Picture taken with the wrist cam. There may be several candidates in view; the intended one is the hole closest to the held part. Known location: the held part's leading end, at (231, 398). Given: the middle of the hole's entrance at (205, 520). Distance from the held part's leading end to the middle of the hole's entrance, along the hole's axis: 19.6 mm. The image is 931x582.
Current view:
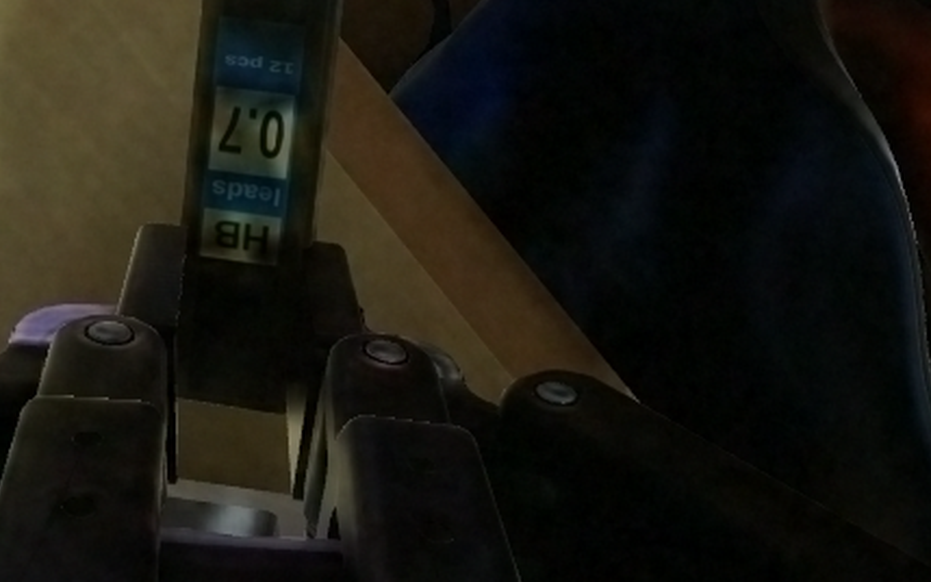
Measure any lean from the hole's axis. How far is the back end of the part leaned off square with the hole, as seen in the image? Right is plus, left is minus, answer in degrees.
-5°
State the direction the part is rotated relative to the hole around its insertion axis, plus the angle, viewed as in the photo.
clockwise, 13°
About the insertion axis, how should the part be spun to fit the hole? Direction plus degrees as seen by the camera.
CCW 13°
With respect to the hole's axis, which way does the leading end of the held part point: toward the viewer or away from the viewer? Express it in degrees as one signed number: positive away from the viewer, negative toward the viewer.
2
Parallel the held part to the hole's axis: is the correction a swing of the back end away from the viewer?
Yes
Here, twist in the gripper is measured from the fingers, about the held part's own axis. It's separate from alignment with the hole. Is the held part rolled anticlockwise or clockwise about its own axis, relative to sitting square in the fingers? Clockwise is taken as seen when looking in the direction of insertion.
Clockwise
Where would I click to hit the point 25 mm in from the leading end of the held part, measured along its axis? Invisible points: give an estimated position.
(248, 237)
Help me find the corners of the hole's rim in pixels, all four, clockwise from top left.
(133, 491), (276, 512), (282, 551), (126, 529)
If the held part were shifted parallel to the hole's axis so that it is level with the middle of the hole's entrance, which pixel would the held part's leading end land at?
(208, 520)
